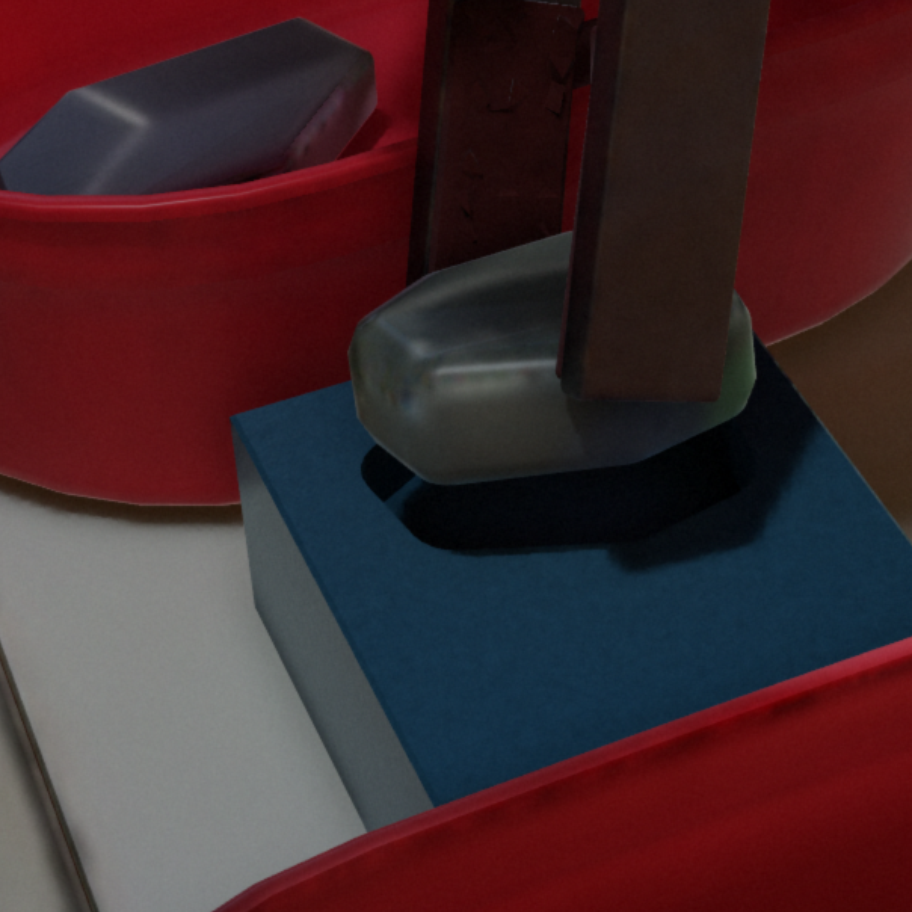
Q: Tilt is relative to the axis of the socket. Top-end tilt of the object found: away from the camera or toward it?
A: The top end is tilted 10° away from the camera.
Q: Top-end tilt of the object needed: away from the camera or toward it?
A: The top end needs tilting 10° toward the camera.
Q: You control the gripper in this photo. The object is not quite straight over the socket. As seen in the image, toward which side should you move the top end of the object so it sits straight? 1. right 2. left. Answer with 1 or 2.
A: 1
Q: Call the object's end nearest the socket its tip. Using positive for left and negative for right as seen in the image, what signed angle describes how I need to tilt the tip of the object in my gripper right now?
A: 5°
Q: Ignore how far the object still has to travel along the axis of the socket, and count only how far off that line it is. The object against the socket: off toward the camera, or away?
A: toward the camera
